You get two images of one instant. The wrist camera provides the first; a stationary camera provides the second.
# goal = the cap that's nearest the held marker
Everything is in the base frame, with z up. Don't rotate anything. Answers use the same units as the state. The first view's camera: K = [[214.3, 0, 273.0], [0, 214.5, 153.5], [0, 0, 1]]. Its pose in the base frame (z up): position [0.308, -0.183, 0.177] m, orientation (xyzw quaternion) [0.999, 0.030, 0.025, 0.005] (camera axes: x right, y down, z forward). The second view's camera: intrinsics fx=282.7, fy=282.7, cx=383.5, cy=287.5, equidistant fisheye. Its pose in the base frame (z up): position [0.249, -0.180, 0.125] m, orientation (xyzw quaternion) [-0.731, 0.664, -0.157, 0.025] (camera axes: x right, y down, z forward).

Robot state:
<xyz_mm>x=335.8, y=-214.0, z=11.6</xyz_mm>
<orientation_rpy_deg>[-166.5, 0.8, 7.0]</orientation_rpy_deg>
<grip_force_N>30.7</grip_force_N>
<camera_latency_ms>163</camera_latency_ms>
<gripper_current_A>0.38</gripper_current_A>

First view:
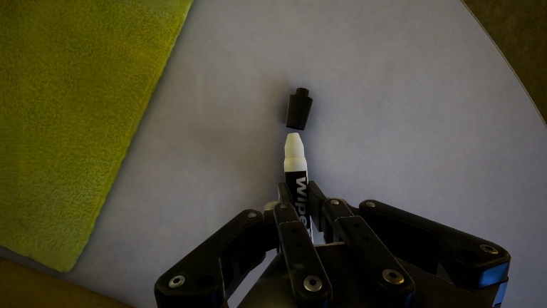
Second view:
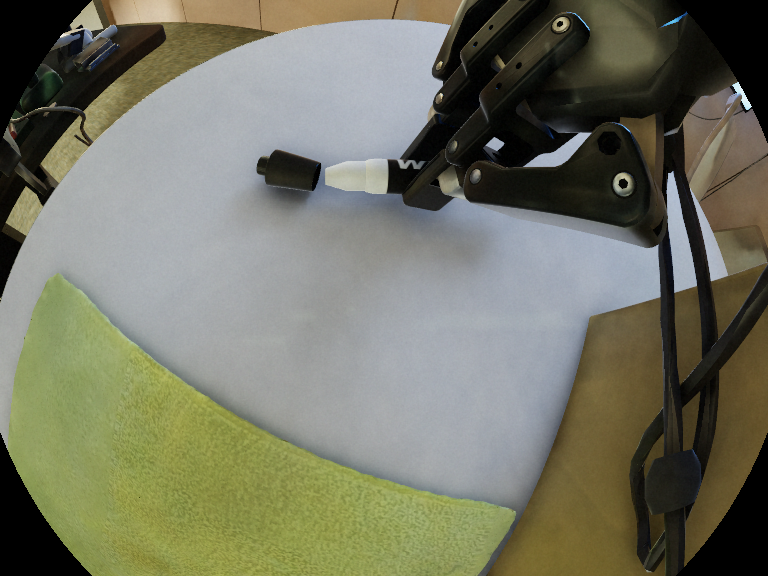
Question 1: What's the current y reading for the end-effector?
-214.0
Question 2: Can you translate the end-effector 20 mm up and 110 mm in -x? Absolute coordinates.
x=225.8, y=-214.0, z=31.6
